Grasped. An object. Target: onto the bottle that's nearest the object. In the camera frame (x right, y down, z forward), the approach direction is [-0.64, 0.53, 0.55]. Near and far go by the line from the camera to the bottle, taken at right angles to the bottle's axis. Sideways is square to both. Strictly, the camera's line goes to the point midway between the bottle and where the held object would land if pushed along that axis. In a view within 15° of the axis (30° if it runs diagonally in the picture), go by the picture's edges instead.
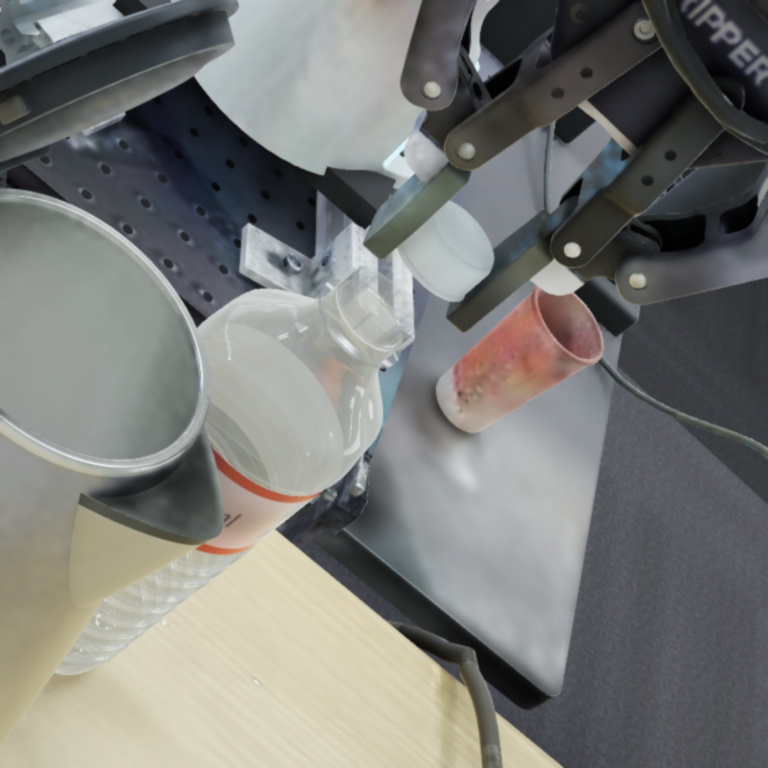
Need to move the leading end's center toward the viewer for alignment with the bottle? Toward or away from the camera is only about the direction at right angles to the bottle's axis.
Yes
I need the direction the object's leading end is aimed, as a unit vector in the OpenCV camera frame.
[-0.65, 0.52, 0.55]
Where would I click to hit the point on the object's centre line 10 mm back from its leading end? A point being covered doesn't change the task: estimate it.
(456, 239)
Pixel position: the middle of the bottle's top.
(386, 301)
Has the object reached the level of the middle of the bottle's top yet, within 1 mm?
No
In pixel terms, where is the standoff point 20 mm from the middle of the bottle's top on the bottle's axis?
(432, 260)
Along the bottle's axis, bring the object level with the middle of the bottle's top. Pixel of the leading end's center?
(390, 296)
